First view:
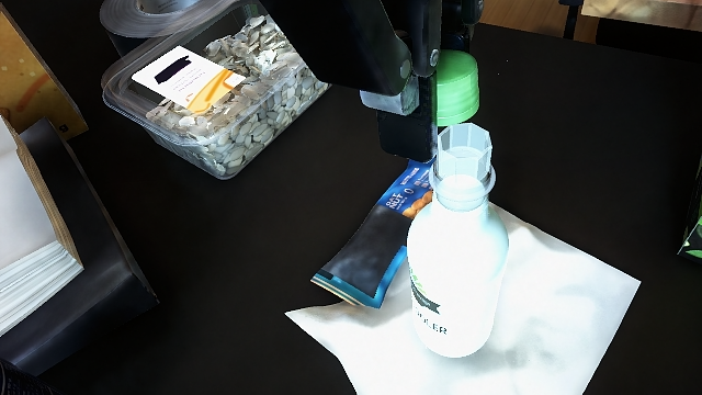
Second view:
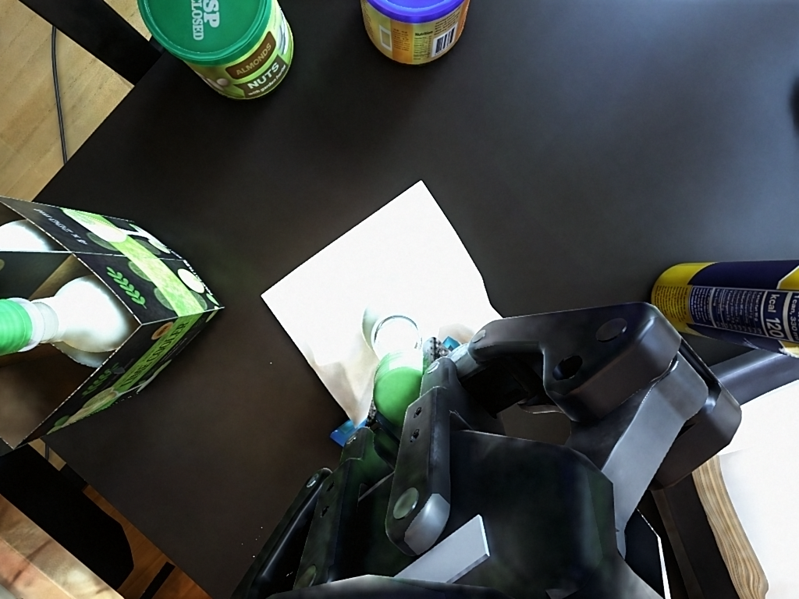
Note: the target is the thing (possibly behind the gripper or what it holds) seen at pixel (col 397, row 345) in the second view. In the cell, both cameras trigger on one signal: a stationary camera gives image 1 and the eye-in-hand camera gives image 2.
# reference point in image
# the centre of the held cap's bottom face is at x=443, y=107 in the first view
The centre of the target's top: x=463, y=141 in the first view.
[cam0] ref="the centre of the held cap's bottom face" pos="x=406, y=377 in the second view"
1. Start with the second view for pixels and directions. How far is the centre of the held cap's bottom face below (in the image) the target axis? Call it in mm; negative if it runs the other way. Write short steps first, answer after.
Leading end at x=406, y=377, target at x=397, y=345
Gap along the axis ≈ 9.4 mm
Pushed straight on, it lands at x=406, y=371
Its miss has a component of 25.2 px down in the image
Scale that way ≈ 2.27 px/mm
Offset = 25.2 / 2.27 = 11.1 mm
Answer: 11.1
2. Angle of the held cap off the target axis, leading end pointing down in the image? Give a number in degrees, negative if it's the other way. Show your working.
Leading end at x=406, y=377
10 mm back along its center line: x=406, y=388
If it were straight, that would be at x=406, y=384
The difference has a component of 4.6 px down in the image
At about 2.55 px/mm, that's 4.6 / 2.55 = 1.8 mm
Its rear end leans asin(1.8 / 10) = 10° that way, so its leading end points up in the image
Answer: -10
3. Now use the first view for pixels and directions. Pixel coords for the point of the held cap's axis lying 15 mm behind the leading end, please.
x=440, y=70
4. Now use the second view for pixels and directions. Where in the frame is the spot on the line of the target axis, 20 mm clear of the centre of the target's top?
x=396, y=356
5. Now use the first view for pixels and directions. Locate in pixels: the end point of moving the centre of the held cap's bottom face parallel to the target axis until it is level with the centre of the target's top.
x=442, y=125
